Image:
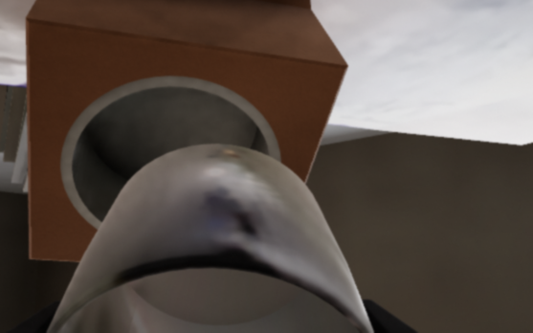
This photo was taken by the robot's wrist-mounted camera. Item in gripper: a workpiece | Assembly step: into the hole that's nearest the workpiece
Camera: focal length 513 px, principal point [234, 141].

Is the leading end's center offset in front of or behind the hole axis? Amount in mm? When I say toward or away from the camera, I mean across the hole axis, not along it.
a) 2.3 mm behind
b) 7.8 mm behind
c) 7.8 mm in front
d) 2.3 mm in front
c
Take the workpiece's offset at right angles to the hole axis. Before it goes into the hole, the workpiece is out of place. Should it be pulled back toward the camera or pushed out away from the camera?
Pushed out
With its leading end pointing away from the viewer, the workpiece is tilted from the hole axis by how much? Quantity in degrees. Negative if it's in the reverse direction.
11
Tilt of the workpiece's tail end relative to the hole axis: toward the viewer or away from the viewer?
Toward
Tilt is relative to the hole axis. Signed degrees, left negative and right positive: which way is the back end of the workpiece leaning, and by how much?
-5°
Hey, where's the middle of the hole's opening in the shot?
[175, 174]
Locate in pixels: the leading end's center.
[217, 239]
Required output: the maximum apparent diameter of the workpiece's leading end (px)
213 px
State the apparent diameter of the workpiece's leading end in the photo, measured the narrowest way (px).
179 px
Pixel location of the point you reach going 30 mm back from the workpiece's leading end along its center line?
[215, 319]
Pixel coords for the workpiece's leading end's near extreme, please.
[214, 140]
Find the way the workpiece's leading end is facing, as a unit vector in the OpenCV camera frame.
[-0.02, -0.41, 0.91]
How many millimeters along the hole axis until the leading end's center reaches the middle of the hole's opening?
39.9 mm
